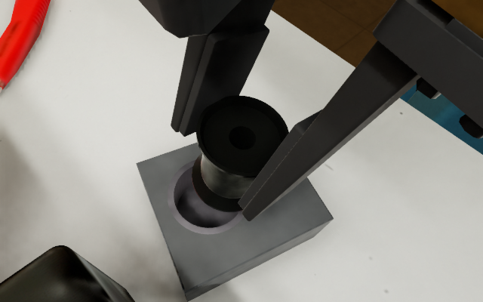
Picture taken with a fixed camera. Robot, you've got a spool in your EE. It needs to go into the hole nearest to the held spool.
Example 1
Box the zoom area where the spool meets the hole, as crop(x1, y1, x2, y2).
crop(140, 110, 300, 270)
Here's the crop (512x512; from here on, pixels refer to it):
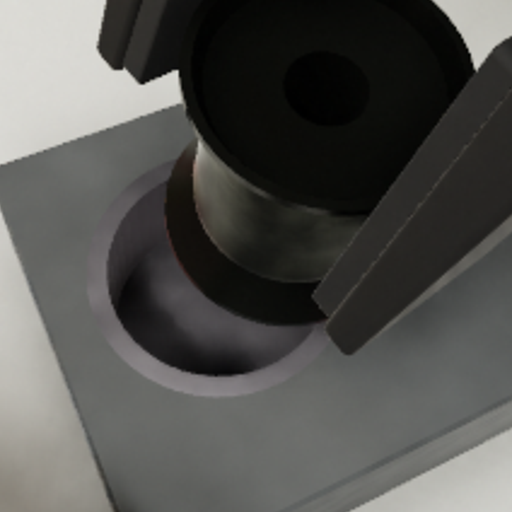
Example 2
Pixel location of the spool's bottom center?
(284,212)
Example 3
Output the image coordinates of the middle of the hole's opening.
(221,266)
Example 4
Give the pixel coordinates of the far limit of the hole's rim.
(234,168)
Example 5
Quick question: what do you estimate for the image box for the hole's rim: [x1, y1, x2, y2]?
[107, 168, 332, 376]
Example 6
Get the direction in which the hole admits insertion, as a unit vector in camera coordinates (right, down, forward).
[-0.11, 0.52, 0.85]
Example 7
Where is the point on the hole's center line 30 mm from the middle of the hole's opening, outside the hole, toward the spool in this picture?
(228,162)
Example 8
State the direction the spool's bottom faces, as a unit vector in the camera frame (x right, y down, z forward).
[-0.18, 0.49, 0.85]
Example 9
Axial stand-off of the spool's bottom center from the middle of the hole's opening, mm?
14.1 mm
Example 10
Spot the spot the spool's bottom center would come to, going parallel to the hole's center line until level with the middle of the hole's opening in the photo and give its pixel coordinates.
(276,256)
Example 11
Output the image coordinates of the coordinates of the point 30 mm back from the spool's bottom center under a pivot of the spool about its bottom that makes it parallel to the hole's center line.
(307,85)
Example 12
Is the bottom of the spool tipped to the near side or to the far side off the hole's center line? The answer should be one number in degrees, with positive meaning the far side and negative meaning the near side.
1
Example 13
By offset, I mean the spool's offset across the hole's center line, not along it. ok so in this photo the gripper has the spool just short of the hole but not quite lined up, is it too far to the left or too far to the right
too far to the right
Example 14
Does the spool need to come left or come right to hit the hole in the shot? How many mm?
Left, 7.6 mm
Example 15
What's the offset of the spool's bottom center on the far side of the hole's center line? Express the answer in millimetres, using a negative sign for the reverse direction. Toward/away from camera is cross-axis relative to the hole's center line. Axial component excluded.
2.5
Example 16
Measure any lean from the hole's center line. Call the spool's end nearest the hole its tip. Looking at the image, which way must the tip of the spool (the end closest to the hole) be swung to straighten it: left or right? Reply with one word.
right
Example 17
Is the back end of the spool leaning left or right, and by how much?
Right, 4°
